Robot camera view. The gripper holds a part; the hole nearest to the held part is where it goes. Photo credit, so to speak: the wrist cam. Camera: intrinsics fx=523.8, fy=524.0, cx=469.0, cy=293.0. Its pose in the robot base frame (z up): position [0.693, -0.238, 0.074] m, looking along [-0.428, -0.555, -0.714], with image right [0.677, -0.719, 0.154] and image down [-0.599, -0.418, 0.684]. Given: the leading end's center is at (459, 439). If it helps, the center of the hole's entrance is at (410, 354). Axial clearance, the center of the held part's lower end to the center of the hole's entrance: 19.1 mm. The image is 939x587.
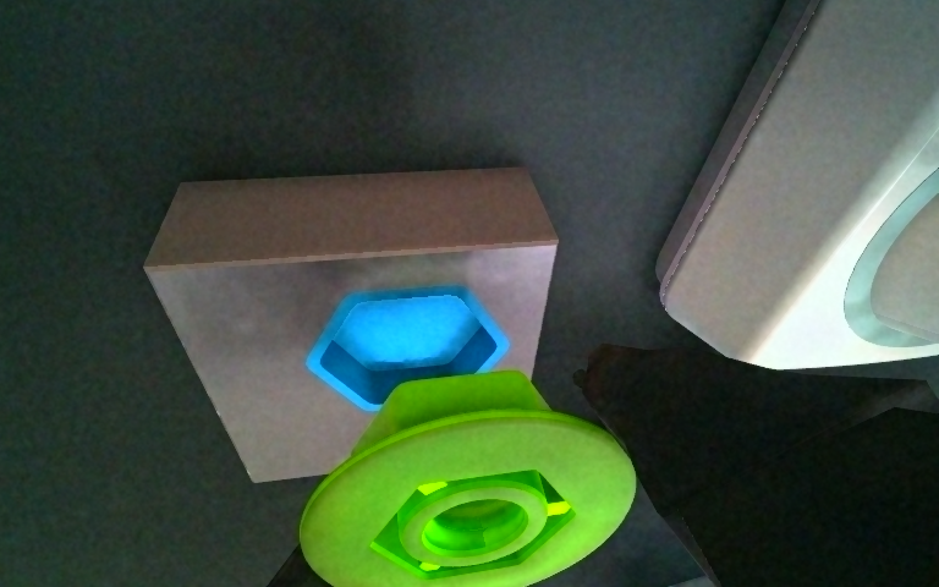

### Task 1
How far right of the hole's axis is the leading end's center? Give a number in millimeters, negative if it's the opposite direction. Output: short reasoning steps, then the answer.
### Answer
Leading end at (459, 439), hole at (410, 354)
Gap along the axis ≈ 19.1 mm
Pushed straight in, it lands at (441, 328)
Its miss has a component of 34.0 px right
Scale that way ≈ 6.46 px/mm
Offset = 34.0 / 6.46 = 5.3 mm
Final answer: 5.3
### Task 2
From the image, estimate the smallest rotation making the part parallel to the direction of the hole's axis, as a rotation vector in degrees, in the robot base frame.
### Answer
[3, -5, 0]
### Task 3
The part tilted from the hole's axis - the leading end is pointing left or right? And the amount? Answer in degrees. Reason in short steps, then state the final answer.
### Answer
Leading end at (459, 439)
10 mm back along its center line: (472, 513)
If it were straight, that would be at (471, 517)
The difference has a component of 1.7 px right
At about 8.92 px/mm, that's 1.7 / 8.92 = 0.2 mm
Its tail end leans asin(0.2 / 10) = 1° that way, so its leading end points left
Final answer: left, 1°
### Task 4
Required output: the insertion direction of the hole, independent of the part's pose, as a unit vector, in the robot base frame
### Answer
[0.00, 0.00, -1.00]
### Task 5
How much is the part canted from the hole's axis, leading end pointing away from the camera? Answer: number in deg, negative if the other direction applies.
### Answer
6
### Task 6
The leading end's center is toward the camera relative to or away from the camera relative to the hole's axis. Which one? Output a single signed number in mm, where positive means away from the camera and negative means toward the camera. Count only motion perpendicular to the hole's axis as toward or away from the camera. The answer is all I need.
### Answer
-5.1
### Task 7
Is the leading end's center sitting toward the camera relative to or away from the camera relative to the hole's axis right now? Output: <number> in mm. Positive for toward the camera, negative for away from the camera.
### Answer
5.1
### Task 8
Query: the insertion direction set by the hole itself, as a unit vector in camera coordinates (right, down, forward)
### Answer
[-0.15, -0.68, 0.71]
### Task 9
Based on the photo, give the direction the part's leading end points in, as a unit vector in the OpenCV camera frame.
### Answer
[-0.17, -0.61, 0.78]
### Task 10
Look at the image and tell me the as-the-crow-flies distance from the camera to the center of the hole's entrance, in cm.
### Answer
8.4 cm
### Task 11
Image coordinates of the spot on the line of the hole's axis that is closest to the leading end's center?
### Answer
(421, 465)
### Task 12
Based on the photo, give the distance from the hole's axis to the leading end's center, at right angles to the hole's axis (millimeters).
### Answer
7.4 mm
